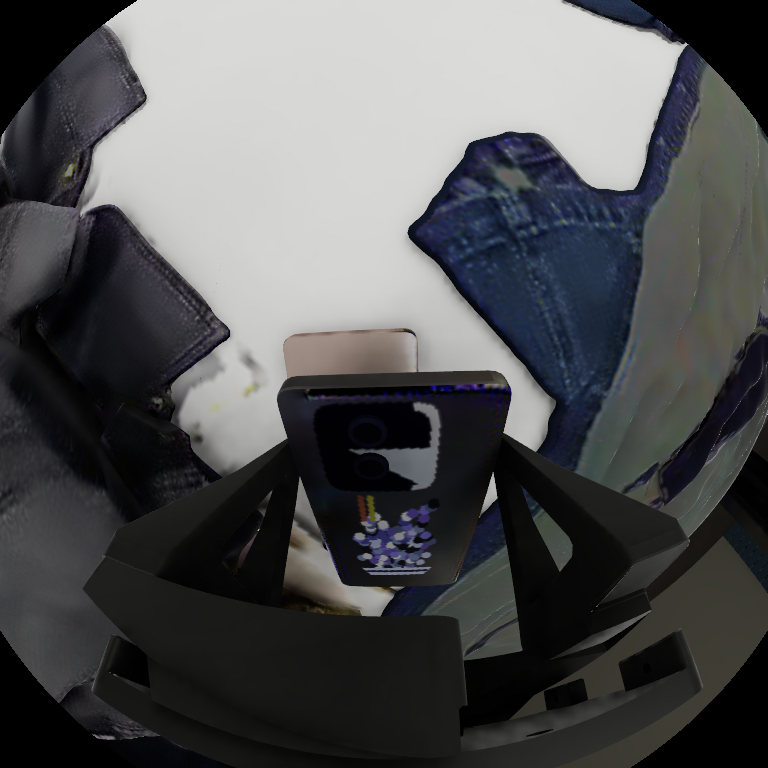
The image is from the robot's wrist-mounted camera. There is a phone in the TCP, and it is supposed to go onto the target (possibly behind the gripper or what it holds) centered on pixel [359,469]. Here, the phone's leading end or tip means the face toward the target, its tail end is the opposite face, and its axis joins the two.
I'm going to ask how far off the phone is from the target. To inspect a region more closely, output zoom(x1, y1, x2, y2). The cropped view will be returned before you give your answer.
zoom(130, 190, 570, 630)
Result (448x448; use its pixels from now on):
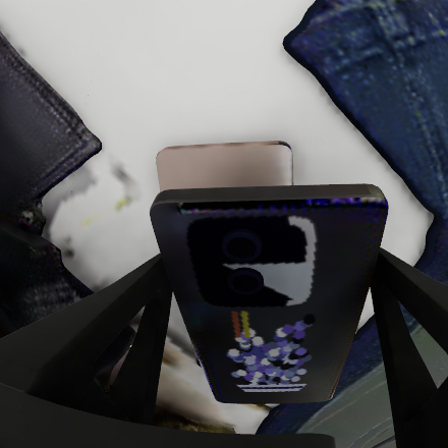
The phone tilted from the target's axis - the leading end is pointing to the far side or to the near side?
Near side
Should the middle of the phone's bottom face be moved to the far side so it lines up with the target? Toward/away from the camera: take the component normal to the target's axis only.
Yes
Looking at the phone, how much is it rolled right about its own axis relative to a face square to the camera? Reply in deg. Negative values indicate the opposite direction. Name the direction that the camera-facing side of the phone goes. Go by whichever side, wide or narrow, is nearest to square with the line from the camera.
0
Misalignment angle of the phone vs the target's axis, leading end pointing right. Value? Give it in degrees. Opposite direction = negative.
-1
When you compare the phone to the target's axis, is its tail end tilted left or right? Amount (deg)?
1 degree right
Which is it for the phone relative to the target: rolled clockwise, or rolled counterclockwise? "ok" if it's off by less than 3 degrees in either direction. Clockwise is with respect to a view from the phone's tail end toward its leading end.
ok
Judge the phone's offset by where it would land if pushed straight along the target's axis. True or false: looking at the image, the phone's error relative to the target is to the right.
True
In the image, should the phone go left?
Yes
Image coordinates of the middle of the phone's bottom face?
[272, 330]
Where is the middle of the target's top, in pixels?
[233, 284]
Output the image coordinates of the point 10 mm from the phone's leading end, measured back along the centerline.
[272, 348]
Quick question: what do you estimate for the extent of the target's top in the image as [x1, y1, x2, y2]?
[152, 143, 293, 369]
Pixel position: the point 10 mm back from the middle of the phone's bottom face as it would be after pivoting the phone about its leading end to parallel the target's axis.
[272, 345]
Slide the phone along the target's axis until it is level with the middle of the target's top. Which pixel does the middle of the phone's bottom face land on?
[272, 283]
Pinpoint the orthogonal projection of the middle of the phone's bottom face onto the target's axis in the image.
[226, 331]
